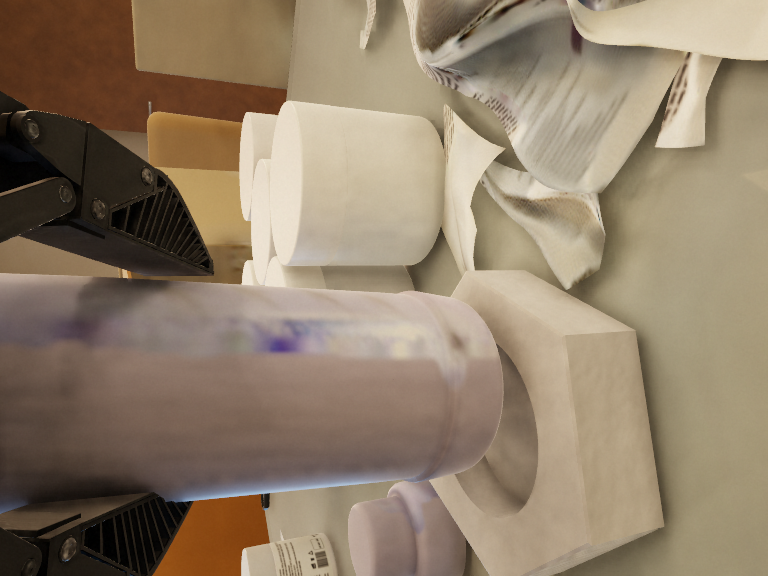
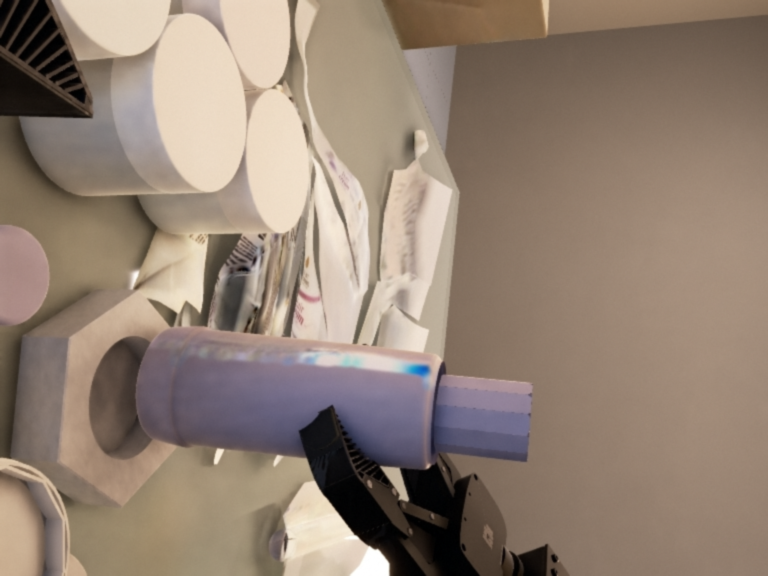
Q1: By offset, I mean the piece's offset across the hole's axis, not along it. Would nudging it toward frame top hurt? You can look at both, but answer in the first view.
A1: Yes
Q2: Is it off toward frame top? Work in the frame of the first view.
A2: Yes
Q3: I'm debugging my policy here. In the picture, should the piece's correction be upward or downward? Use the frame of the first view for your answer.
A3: Downward
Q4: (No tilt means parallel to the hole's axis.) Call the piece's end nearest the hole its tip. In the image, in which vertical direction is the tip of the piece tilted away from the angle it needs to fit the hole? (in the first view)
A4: Down
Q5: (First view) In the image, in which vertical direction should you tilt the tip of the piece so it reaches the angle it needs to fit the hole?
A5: Up
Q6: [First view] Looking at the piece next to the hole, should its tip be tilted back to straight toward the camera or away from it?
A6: Its tip should be tilted back toward the camera.
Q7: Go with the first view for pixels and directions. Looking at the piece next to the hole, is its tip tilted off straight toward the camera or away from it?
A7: Its tip is tilted off away from the camera.
